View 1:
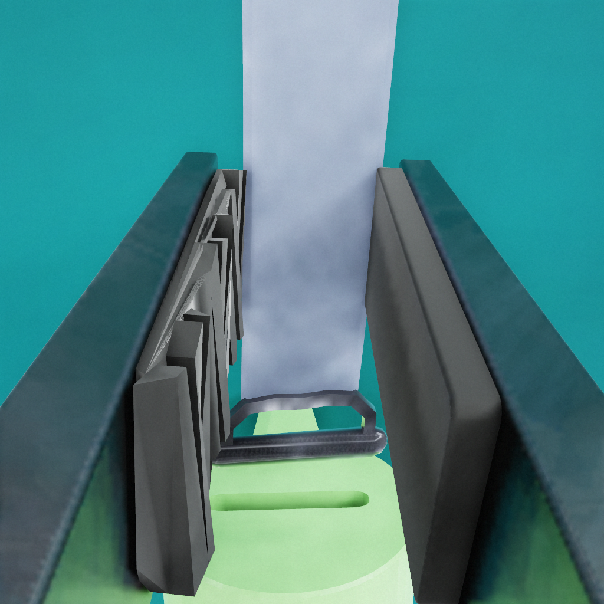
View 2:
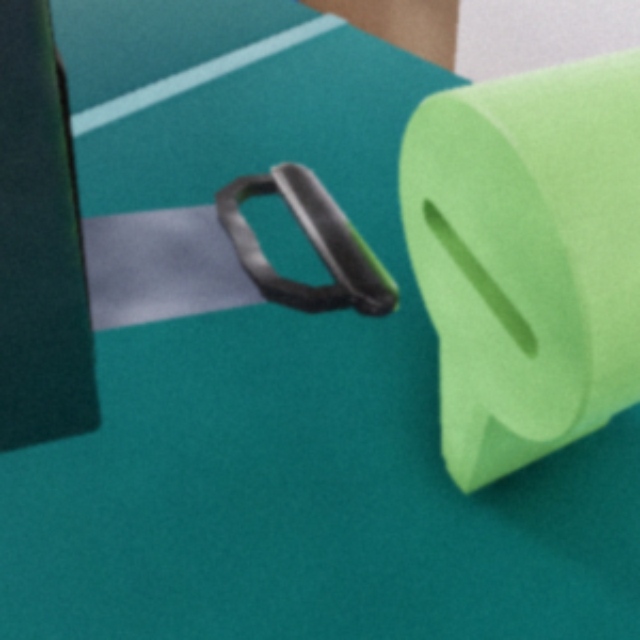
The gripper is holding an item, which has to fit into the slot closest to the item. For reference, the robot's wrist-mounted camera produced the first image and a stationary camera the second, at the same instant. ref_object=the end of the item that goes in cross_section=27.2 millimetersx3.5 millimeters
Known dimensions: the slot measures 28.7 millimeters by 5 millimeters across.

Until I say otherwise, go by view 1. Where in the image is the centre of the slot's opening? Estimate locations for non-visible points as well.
[288, 500]

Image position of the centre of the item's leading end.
[296, 459]

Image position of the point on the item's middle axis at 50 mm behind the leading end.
[292, 126]

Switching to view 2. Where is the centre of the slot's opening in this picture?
[474, 271]

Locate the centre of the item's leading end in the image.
[348, 228]

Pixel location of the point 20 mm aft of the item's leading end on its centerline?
[147, 261]

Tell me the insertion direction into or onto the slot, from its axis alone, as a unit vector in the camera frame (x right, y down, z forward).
[0.88, -0.28, 0.38]

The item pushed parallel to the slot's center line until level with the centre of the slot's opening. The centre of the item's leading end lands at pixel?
[477, 190]

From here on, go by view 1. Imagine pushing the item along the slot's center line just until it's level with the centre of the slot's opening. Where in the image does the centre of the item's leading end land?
[297, 546]

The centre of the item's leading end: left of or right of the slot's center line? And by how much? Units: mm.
Right, 1.5 mm

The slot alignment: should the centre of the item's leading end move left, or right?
Left

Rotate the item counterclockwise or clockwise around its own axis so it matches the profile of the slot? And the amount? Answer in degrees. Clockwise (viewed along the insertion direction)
Clockwise, 4.4 degrees

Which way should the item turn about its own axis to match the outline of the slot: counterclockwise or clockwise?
Clockwise

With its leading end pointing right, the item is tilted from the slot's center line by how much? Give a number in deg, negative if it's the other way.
0.3

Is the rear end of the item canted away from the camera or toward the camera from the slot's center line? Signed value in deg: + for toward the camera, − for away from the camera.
9.6

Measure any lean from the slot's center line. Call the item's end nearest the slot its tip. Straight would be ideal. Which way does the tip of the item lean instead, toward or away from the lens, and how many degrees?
Away from the lens, 9.6°

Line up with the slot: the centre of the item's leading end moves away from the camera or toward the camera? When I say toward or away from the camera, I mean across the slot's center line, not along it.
Away

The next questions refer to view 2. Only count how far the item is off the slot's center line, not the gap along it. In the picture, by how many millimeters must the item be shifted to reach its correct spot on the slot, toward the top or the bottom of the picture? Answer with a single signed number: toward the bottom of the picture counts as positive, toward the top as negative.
+9.3 mm

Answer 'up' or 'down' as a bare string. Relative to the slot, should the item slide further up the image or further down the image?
down
